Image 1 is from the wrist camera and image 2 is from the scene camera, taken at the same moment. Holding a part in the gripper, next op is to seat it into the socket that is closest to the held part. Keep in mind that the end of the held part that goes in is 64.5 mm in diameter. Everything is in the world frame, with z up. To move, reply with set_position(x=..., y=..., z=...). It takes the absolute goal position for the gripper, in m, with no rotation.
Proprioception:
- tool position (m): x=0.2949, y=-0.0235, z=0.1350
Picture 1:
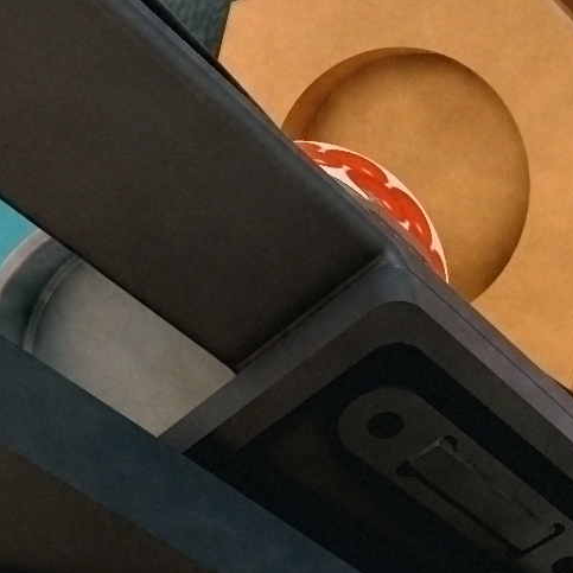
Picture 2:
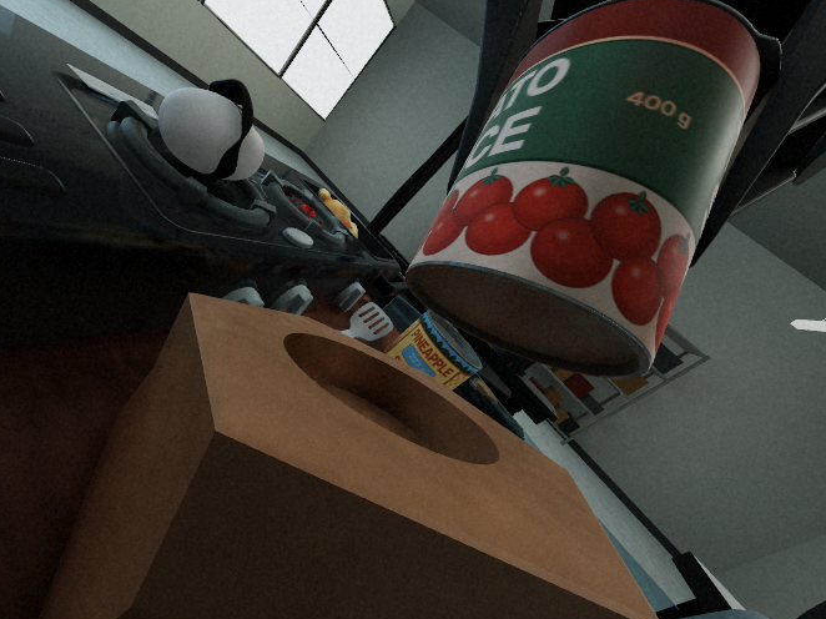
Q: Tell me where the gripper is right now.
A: x=0.2949, y=-0.0235, z=0.1350
